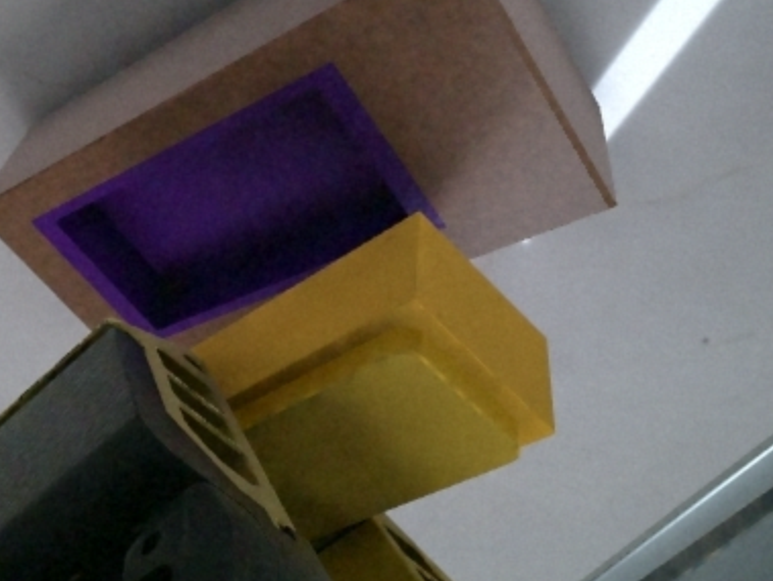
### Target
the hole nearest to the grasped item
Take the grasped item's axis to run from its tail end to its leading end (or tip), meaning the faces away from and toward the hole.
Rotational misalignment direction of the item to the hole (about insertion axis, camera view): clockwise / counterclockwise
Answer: counterclockwise
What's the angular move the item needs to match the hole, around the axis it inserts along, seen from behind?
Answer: 9 degrees clockwise
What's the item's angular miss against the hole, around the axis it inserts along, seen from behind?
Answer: 9 degrees counterclockwise
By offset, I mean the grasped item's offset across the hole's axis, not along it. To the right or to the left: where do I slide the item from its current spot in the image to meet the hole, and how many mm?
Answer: To the left, 25 mm
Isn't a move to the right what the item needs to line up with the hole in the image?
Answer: No
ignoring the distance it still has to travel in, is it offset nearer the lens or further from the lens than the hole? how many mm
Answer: nearer the lens, 6 mm
